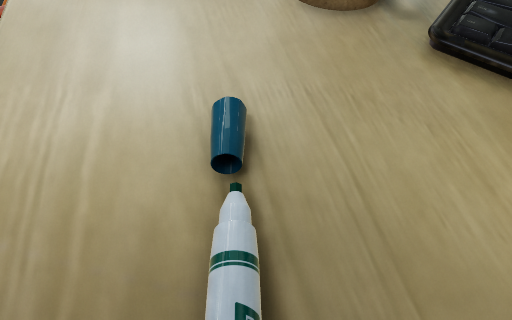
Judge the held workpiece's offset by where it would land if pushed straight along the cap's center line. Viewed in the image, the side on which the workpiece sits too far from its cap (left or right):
Right

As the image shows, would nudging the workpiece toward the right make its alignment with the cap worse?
Yes

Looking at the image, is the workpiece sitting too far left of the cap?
No

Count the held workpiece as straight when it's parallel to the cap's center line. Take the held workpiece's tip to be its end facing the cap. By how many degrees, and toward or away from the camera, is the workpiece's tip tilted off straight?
2 degrees, away from the camera.
